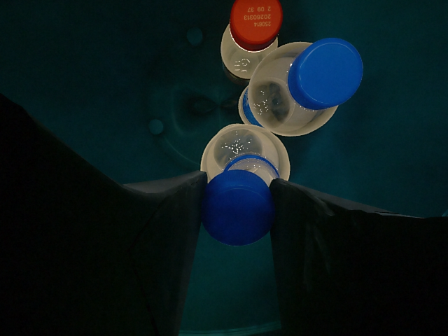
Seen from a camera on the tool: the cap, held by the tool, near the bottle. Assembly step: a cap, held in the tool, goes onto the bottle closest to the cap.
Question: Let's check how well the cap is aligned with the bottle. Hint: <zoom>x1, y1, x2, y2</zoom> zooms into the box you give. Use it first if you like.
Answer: <zoom>160, 130, 320, 290</zoom>
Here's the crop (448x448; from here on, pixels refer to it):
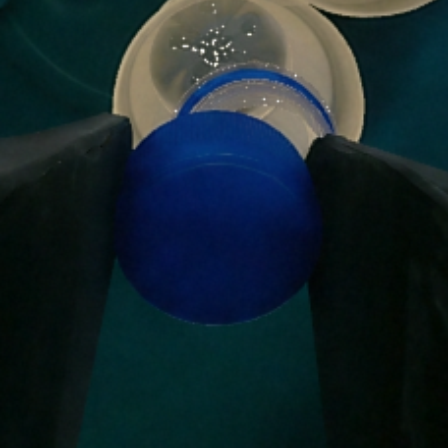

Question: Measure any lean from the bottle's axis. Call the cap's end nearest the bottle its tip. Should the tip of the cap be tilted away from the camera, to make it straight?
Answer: Yes

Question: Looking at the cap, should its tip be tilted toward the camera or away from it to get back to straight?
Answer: away

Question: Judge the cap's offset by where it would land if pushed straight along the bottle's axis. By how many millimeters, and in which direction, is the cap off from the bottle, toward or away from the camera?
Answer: 1 mm away from the camera

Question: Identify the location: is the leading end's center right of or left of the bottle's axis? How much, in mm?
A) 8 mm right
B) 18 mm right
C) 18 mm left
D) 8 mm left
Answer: D

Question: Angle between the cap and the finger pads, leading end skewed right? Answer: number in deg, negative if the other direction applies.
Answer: -2

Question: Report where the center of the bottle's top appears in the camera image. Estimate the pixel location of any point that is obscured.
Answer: (260, 171)

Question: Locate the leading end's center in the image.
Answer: (214, 200)

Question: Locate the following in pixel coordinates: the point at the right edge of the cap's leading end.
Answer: (310, 180)

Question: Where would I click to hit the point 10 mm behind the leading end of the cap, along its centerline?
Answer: (217, 233)

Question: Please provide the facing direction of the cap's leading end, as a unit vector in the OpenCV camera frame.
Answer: [0.01, -0.36, 0.93]

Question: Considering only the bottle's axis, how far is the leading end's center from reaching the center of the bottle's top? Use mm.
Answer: 6 mm

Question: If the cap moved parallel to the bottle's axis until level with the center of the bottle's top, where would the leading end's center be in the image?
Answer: (213, 189)

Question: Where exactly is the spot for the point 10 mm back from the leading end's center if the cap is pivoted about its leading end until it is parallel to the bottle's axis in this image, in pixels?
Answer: (216, 221)
